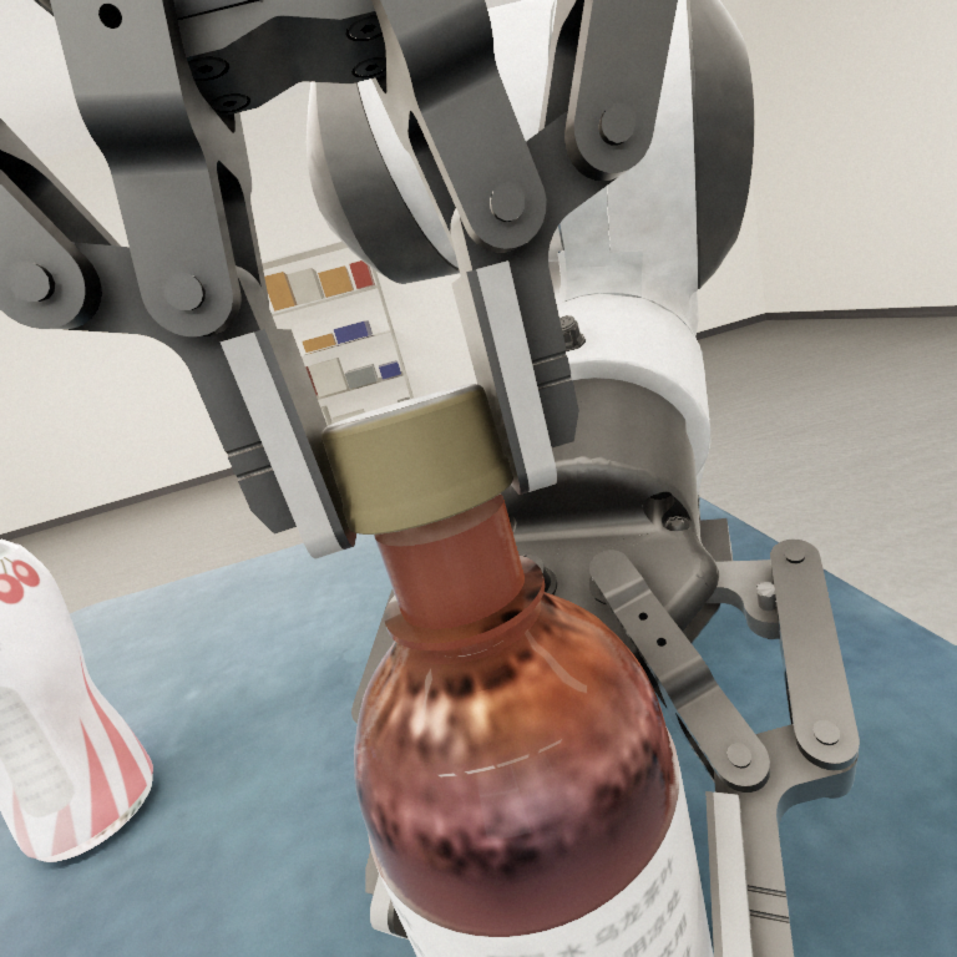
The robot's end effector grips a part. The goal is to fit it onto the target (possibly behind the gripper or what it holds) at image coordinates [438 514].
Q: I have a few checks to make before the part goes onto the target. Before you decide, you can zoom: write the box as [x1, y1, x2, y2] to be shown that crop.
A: [260, 350, 530, 620]
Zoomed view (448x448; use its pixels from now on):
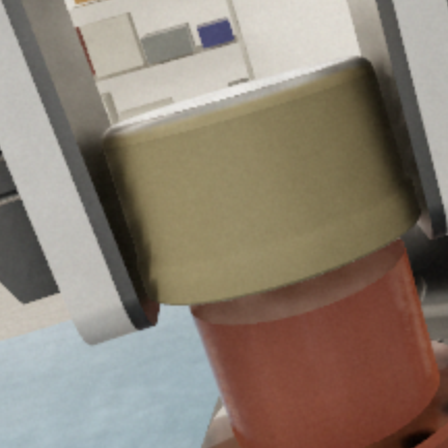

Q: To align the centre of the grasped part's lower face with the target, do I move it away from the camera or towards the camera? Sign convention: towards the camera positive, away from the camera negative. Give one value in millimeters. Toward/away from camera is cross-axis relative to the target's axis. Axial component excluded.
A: -2.5

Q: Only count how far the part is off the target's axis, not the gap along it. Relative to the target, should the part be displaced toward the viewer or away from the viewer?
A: Away from the viewer

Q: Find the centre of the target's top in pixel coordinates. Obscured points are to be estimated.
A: (296, 271)

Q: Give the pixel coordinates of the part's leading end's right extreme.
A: (419, 208)

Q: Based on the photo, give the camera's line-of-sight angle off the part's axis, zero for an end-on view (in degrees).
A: 77

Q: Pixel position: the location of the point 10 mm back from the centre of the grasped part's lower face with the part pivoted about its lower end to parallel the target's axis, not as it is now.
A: (258, 164)

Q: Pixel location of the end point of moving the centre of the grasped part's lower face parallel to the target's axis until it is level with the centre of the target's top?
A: (294, 280)

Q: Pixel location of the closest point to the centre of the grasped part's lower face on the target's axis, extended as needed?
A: (287, 242)
